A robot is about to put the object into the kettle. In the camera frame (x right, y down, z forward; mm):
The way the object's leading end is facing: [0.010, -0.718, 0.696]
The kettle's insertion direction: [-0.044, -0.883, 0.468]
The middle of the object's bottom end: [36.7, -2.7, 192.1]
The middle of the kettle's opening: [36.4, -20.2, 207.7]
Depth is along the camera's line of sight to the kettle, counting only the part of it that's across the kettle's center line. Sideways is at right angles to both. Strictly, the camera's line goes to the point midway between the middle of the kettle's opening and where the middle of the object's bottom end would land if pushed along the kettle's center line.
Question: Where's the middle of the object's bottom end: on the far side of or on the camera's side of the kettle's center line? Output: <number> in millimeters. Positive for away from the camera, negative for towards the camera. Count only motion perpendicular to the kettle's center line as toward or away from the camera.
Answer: -6

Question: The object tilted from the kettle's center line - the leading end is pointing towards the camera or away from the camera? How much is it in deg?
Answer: away, 16.5°

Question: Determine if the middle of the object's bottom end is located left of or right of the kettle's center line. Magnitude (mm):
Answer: right, 1 mm
